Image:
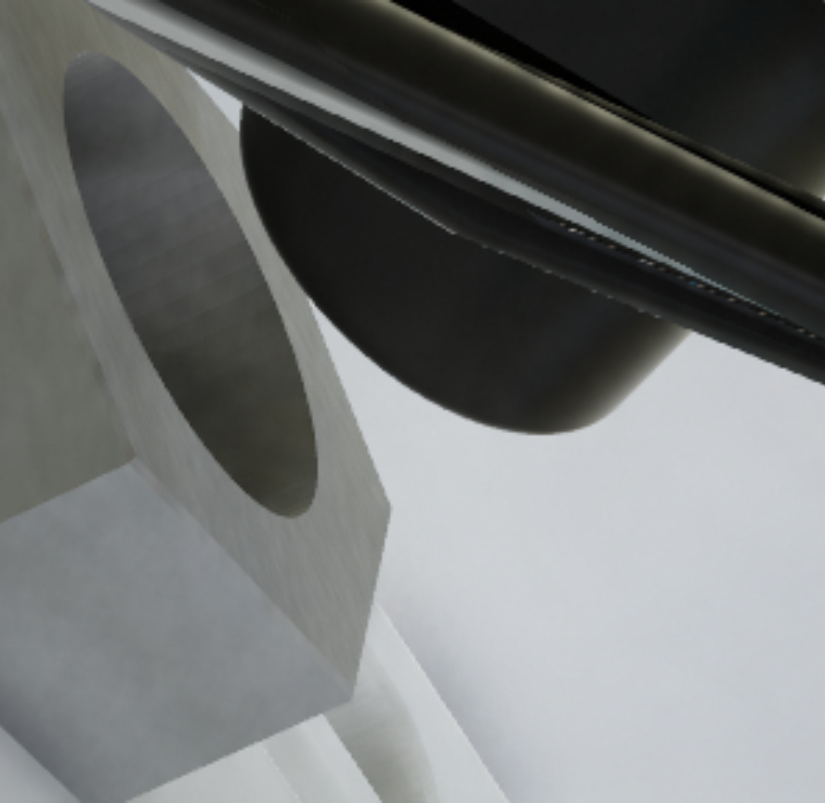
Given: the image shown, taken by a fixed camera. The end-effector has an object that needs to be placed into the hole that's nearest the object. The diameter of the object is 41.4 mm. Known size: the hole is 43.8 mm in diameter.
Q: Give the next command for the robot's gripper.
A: Tilt the object's rear end 17° toward the bottom of the picture and 20° away from the viewer, pivoting on its leading end. Shift the object 0.57 cm toward the top of the picture and 0.43 cm away from the viewer. Then slide it straight in.
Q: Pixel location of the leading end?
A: (429, 245)
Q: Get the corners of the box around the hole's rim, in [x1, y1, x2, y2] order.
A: [63, 50, 317, 516]
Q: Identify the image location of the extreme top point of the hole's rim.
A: (82, 50)
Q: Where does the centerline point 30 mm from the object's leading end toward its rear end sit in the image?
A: (652, 19)
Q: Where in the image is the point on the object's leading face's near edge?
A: (319, 328)
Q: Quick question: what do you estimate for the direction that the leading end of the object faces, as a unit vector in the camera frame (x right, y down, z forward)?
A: [-0.60, 0.58, 0.55]
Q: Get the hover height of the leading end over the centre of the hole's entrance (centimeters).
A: 2.11 cm
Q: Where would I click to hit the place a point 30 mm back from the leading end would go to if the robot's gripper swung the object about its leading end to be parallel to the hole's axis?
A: (751, 92)
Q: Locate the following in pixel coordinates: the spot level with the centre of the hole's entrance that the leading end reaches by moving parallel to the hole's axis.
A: (209, 349)
